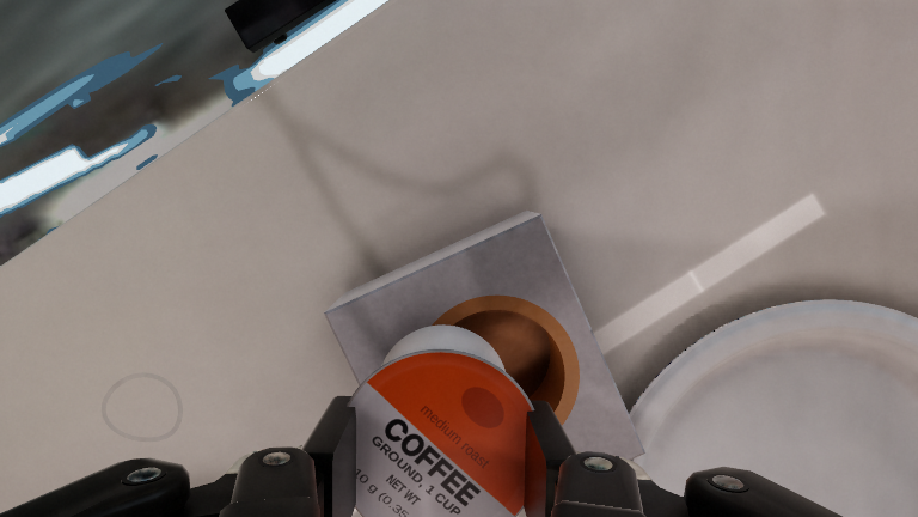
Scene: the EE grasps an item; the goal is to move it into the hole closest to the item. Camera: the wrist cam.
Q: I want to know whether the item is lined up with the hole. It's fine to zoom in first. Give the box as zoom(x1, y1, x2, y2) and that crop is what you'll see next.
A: zoom(200, 37, 680, 517)
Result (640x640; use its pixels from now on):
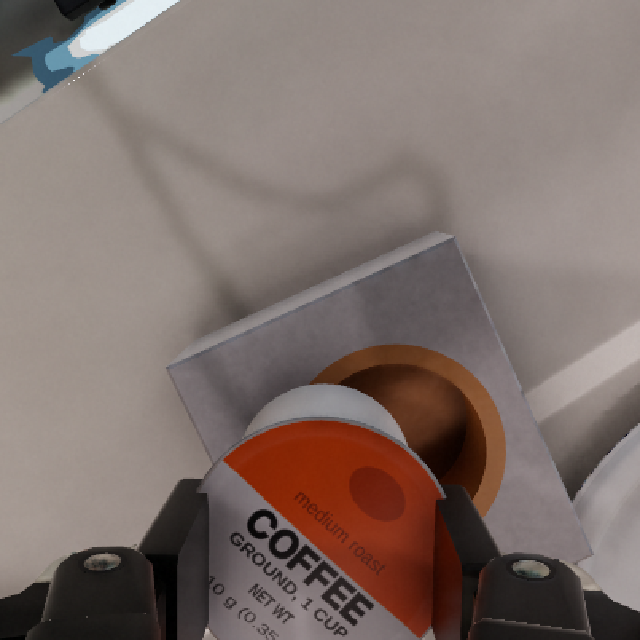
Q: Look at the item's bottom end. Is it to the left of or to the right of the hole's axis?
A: Left
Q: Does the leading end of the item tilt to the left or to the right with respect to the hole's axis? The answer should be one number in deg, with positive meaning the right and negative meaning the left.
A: 0
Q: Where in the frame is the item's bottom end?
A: (323, 468)
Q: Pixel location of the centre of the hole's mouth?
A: (395, 454)
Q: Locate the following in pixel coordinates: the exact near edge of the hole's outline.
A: (387, 364)
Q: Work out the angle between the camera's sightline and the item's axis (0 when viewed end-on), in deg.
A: 18°
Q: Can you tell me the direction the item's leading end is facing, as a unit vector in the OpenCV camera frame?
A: [-0.01, -0.09, 1.00]
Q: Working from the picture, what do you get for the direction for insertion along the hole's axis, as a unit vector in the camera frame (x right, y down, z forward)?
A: [-0.01, -0.11, 0.99]
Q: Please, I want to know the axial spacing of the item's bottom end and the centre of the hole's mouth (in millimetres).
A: 7.5 mm
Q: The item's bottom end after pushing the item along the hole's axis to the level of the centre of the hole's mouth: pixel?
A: (324, 457)
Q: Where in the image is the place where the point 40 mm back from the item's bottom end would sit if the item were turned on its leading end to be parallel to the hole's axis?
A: (320, 544)
